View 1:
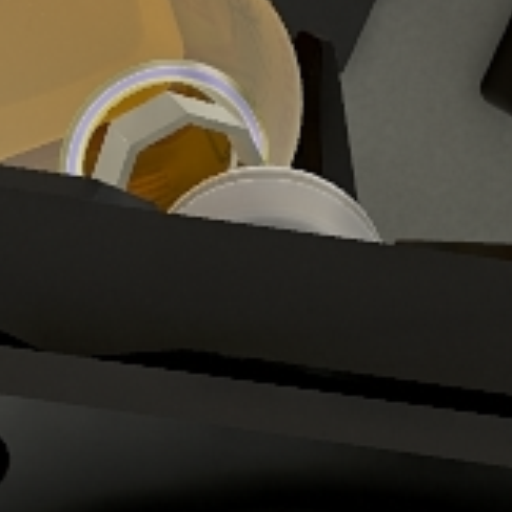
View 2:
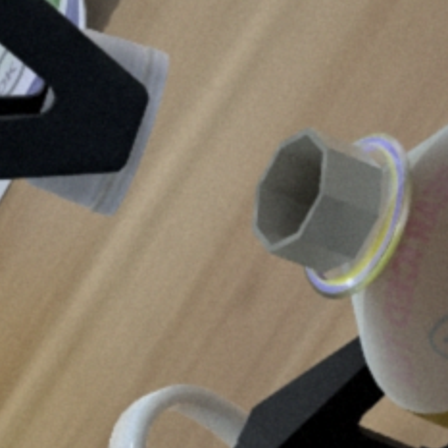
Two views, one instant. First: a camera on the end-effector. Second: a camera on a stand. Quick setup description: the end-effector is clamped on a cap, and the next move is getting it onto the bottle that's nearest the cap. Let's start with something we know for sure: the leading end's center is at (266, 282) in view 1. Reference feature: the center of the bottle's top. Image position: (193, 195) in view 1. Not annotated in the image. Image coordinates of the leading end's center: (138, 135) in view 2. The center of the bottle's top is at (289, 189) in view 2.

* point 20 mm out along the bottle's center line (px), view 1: (234, 242)
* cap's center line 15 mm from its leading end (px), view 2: (56, 105)
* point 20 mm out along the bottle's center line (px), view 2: (197, 153)
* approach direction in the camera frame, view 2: [0.81, 0.31, 0.50]
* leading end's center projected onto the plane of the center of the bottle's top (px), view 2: (288, 193)
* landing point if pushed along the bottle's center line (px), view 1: (194, 199)

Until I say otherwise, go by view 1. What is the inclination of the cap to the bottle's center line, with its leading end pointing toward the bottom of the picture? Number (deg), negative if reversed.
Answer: 0

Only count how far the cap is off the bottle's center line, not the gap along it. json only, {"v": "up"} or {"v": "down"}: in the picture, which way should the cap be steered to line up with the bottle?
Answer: {"v": "up"}

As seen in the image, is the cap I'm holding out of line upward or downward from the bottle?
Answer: downward
